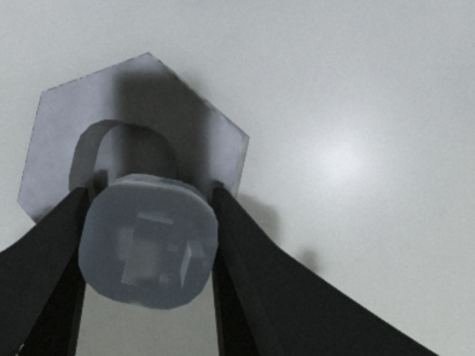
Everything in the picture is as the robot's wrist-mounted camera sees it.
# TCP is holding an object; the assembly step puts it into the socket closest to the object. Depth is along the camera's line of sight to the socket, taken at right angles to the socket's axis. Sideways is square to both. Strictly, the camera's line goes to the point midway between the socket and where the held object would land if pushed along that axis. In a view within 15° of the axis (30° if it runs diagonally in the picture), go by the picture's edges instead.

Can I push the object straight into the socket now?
Not yet. Tilt the object's rear end 6.4° up in the image and 11.9° farther from the camera, pivoting on its leading end. Move the object 18.4 mm up in the image and 4.9 mm farther from the camera. Then push it straight in.
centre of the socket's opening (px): (120, 175)
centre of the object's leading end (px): (151, 230)
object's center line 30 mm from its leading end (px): (145, 260)
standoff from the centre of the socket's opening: 8.3 mm
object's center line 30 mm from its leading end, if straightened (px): (112, 256)
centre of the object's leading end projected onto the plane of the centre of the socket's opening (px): (158, 225)
